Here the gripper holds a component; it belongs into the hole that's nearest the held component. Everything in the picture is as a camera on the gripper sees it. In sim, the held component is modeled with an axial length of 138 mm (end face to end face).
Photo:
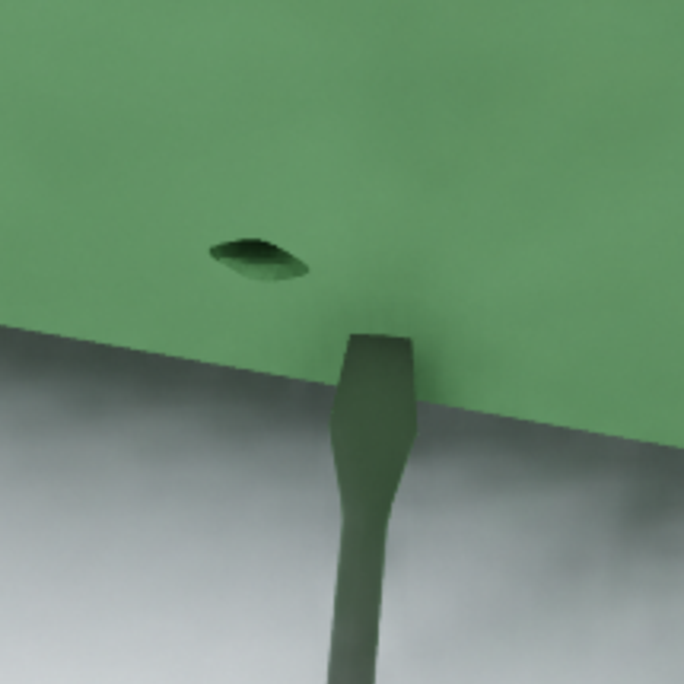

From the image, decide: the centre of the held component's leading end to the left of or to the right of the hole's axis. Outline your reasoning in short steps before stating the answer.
Leading end at [380, 337], hole at [259, 260]
Gap along the axis ≈ 1.9 mm
Pushed straight in, it lands at [387, 317]
Its miss has a component of 139.5 px to the right
Scale that way ≈ 15.57 px/mm
Offset = 139.5 / 15.57 = 9.0 mm
=> right

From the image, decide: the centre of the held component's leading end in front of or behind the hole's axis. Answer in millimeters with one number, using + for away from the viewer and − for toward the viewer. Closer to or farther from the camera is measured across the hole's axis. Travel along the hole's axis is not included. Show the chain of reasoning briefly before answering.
Leading end at [380, 337], hole at [259, 260]
Gap along the axis ≈ 1.9 mm
Pushed straight in, it lands at [387, 317]
Its miss has a component of 12.6 px away from the viewer
Scale that way ≈ 10.97 px/mm
Offset = 12.6 / 10.97 = 1.1 mm
=> +1.1

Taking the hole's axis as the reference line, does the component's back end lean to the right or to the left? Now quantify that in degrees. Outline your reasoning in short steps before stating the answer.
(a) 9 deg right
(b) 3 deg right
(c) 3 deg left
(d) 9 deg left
Leading end at [380, 337]
20 mm back along its center line: [360, 577]
If it were straight, that would be at [308, 567]
The difference has a component of 52.4 px to the right
At about 16.86 px/mm, that's 52.4 / 16.86 = 3.1 mm
Its back end leans asin(3.1 / 20) = 9° that way, so its leading end points to the left
=> a

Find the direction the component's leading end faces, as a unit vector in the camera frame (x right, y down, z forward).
[0.02, -0.71, 0.71]

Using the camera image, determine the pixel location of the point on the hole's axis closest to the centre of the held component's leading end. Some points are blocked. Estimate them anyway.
[251, 279]
